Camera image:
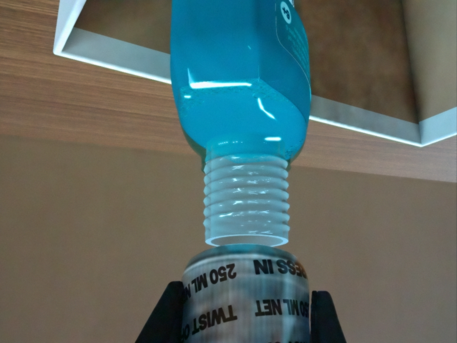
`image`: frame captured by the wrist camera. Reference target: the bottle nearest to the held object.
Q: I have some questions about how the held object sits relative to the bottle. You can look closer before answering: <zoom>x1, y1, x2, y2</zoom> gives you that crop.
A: <zoom>130, 143, 330, 343</zoom>
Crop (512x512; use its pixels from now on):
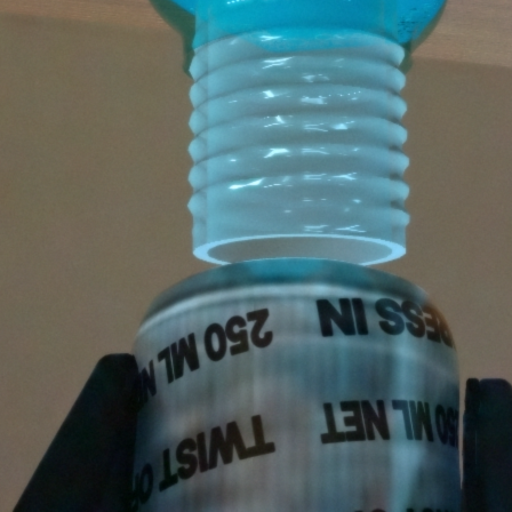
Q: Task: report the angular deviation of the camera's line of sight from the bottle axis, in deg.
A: 80°
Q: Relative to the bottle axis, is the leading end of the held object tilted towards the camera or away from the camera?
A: Away
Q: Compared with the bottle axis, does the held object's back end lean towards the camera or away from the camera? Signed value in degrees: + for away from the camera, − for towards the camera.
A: -16
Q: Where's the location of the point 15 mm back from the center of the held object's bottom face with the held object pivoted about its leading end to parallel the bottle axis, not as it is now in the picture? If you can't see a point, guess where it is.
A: (295, 470)
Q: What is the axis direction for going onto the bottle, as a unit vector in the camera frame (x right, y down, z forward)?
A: [0.00, -0.95, 0.30]
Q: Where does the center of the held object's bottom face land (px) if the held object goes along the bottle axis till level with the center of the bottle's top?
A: (292, 241)
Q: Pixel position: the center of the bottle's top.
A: (299, 253)
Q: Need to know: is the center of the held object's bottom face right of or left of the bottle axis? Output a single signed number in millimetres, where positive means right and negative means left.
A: -1
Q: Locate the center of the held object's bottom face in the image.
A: (293, 318)
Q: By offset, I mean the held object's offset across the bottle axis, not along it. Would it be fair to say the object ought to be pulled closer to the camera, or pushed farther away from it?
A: pushed
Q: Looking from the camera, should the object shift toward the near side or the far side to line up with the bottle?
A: Far side
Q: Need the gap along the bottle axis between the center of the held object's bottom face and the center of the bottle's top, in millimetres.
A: 8 mm
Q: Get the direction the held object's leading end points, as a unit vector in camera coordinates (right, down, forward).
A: [0.01, -0.83, 0.55]
